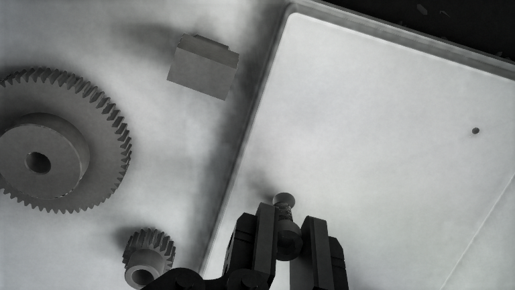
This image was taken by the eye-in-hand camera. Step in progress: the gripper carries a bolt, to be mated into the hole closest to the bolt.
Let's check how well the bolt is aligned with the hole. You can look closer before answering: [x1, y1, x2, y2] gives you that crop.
[210, 180, 320, 290]
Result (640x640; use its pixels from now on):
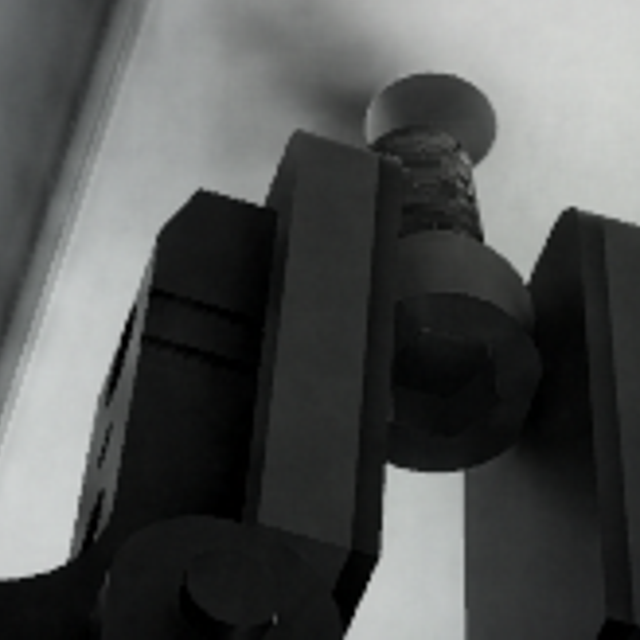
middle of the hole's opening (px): [430, 127]
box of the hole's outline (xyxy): [367, 74, 494, 179]
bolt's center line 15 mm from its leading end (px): [426, 280]
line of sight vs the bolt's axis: 27 degrees
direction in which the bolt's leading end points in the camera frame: [-0.02, -0.33, 0.94]
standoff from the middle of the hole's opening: 4 mm
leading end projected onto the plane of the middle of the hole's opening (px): [412, 142]

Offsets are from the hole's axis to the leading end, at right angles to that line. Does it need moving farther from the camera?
No.

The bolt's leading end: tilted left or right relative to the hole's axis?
left

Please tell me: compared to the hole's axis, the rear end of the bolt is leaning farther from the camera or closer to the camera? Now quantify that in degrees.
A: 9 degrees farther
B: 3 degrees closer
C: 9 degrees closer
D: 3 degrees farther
C

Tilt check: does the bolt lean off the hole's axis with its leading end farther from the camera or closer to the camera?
farther
